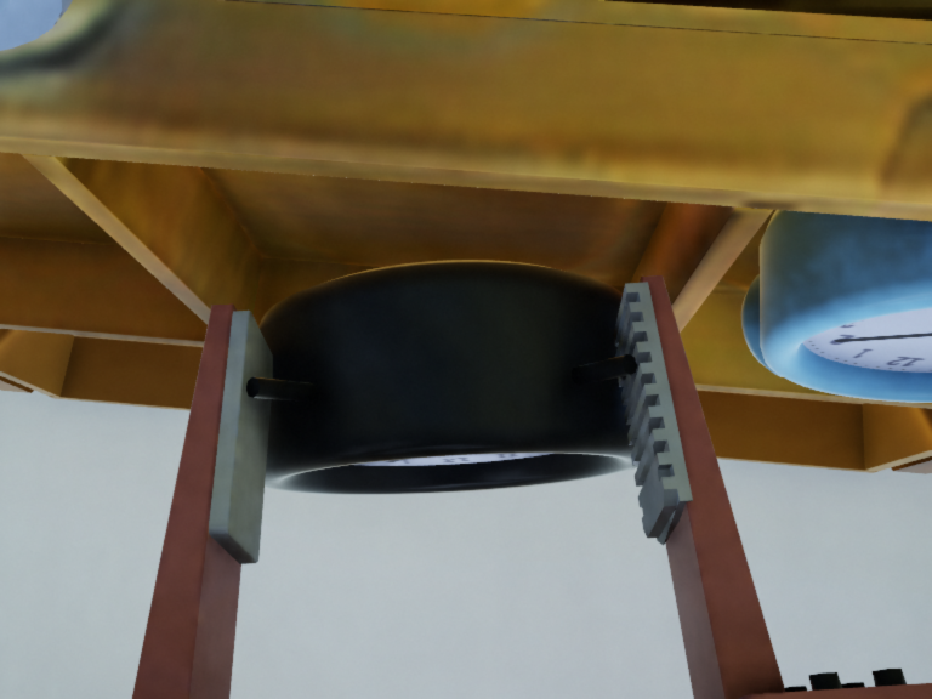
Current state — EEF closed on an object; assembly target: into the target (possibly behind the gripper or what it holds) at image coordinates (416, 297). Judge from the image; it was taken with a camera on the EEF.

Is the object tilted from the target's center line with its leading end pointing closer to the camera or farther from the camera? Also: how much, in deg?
1° closer
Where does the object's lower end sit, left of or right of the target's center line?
Right
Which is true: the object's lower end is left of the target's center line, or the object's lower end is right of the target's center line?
Right
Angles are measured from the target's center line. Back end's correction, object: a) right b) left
b
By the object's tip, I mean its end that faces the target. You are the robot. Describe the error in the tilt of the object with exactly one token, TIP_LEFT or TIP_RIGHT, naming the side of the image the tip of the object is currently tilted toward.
TIP_LEFT
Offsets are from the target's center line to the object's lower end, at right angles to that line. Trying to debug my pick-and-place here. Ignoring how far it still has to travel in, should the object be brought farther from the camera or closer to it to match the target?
Farther
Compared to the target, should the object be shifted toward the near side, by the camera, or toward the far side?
Toward the far side, 10.3 mm.
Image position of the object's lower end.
(445, 315)
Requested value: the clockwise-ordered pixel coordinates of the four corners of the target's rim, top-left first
(51, 155), (739, 206), (625, 378), (246, 345)
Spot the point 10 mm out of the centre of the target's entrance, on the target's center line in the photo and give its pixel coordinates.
(412, 335)
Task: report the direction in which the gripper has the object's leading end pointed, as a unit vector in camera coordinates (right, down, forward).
[-0.06, -0.97, 0.25]
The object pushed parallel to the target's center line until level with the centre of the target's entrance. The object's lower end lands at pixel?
(449, 286)
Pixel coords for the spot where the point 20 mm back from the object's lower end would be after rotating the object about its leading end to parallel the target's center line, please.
(436, 398)
